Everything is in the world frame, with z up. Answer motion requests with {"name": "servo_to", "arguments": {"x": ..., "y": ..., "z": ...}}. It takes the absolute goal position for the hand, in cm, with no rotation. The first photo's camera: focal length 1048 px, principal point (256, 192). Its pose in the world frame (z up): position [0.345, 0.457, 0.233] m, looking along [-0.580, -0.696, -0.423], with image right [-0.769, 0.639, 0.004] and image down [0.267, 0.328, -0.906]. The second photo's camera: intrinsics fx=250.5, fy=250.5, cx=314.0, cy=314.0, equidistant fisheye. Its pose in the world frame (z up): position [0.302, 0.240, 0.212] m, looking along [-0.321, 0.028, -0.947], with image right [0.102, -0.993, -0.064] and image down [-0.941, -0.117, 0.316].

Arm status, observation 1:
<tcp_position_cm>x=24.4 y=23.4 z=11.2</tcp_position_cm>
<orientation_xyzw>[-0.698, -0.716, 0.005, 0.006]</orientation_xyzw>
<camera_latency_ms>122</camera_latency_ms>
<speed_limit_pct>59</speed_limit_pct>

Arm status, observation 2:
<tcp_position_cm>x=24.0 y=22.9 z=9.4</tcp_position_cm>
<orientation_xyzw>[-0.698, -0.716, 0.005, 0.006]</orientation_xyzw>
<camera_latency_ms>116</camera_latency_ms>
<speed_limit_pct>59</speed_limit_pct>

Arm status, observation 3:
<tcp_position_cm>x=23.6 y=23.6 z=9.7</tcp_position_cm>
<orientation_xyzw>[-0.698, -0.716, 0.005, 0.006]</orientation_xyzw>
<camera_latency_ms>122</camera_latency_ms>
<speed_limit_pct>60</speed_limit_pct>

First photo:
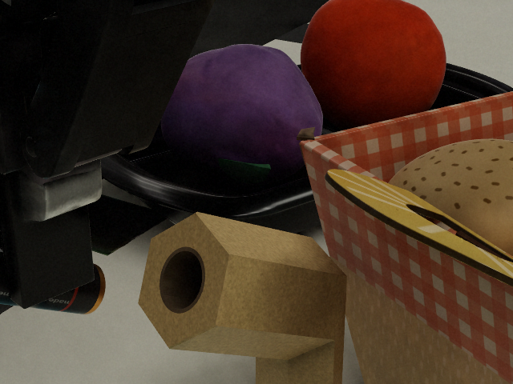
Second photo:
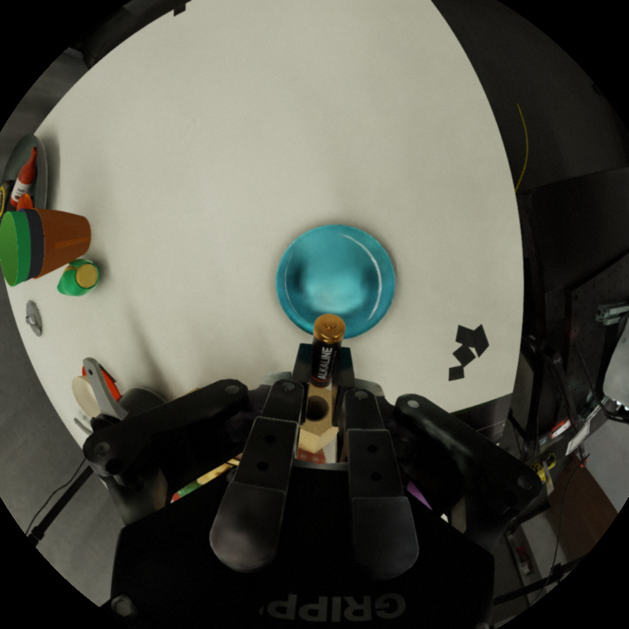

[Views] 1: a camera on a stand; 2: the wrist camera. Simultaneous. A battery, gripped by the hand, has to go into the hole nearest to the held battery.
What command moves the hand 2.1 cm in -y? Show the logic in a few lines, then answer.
Now at x=23.6 y=23.6 z=9.7
Move by x=0.0 y=-2.1 z=0.0
x: 23.6 + 0.0 = 23.6
y: 23.6 - 2.1 = 21.5
z: 9.7 + 0.0 = 9.7
Answer: {"name": "servo_to", "arguments": {"x": 23.6, "y": 21.5, "z": 9.7}}
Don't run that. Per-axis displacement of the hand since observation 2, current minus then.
x=-0.4 y=0.7 z=0.3
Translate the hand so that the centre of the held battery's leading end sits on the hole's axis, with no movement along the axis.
{"name": "servo_to", "arguments": {"x": 23.3, "y": 23.7, "z": 10.3}}
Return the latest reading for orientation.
[-0.698, -0.716, 0.005, 0.006]
